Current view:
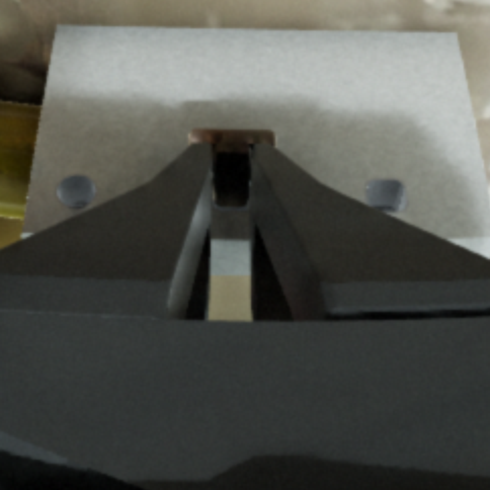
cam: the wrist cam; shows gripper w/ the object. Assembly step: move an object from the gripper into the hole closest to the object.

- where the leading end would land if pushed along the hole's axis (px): (230, 218)
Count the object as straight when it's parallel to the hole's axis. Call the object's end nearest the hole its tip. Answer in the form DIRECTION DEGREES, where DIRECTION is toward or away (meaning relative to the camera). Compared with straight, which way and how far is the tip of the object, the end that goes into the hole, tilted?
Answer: toward 7
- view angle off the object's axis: 42°
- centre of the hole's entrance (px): (231, 194)
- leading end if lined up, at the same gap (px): (232, 174)
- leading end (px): (230, 197)
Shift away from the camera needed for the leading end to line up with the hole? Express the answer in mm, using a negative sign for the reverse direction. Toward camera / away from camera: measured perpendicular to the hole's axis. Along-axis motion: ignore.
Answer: 5.0
